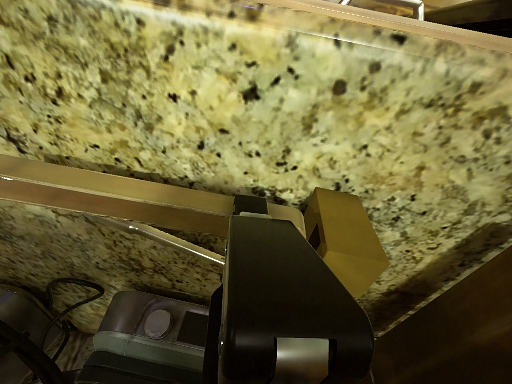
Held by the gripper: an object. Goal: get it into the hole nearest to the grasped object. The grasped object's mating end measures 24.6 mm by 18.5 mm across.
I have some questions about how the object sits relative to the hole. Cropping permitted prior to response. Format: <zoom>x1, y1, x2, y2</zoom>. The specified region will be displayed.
<zoom>200, 160, 360, 320</zoom>
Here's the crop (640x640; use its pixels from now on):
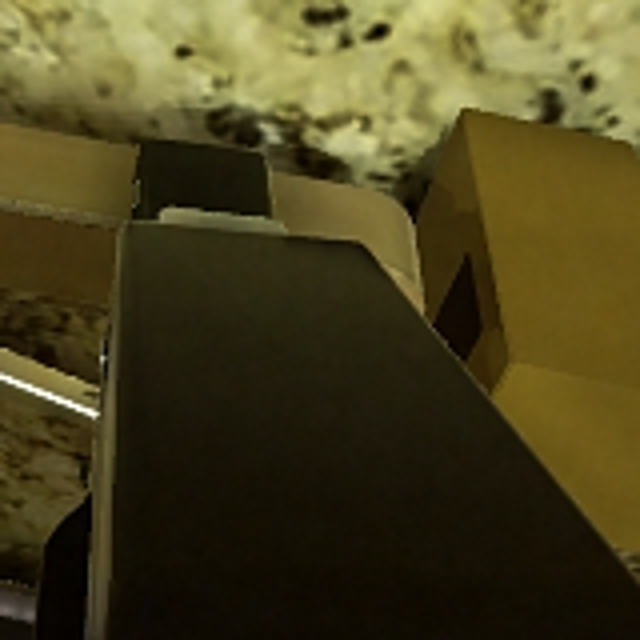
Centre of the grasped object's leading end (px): (415, 283)
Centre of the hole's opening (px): (451, 335)
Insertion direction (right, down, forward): [0.98, 0.21, -0.01]
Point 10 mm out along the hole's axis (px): (396, 323)
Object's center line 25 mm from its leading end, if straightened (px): (278, 253)
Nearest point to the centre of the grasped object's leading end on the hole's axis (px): (403, 325)
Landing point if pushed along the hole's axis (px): (463, 293)
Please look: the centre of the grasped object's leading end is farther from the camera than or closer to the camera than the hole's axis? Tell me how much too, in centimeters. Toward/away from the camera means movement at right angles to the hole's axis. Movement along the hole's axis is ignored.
Hard to tell from this view: somewhere between 1.20 cm closer and 0.20 cm closer. A closer look or another angle would help.
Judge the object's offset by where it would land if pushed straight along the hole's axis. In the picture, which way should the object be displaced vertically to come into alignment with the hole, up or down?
Down
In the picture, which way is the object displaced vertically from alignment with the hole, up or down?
Up
